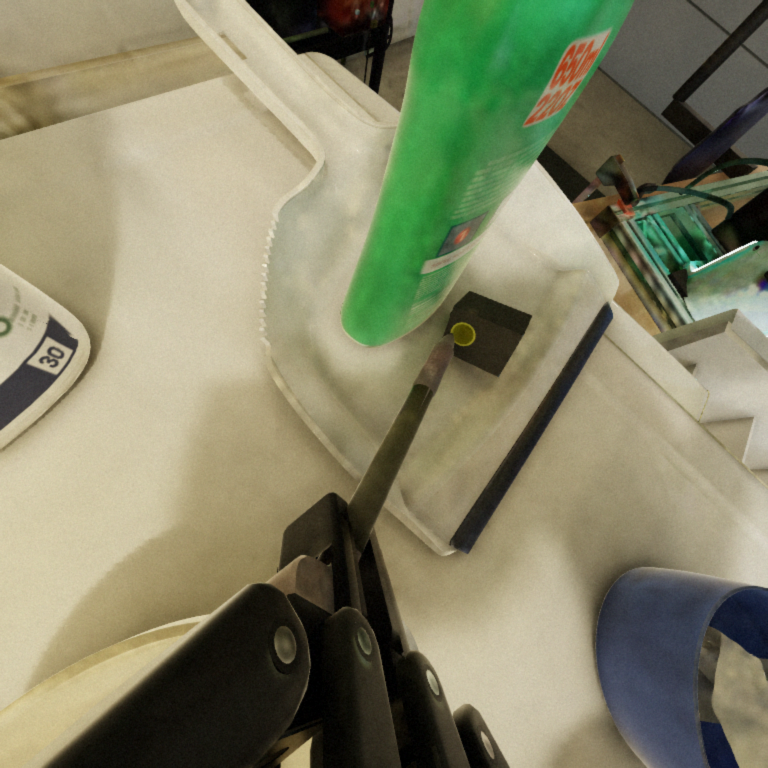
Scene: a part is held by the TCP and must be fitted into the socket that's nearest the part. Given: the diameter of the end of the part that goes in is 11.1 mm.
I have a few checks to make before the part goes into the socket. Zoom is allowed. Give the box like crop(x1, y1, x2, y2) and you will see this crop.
crop(400, 290, 500, 390)
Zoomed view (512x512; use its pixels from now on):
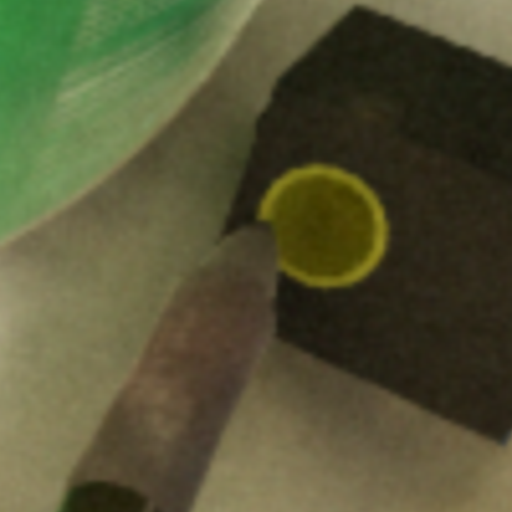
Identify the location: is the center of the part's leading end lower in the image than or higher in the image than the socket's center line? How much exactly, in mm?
2.6 mm higher
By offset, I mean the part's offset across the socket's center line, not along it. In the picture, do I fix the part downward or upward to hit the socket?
Fix it downward in the picture.
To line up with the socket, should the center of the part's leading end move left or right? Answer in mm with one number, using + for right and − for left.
+4.0
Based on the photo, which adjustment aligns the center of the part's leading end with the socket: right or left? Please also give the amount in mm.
4.0 mm right
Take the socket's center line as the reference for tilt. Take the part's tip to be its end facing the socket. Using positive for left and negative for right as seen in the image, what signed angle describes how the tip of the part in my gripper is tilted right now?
6°
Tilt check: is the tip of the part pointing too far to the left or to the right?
left
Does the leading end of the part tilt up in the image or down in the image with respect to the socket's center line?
up
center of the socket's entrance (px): (321, 227)
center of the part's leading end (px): (262, 229)
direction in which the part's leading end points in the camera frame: [0.42, -0.64, 0.64]
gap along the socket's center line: 8.7 mm
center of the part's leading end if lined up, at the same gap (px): (294, 260)
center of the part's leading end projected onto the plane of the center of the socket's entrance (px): (290, 198)
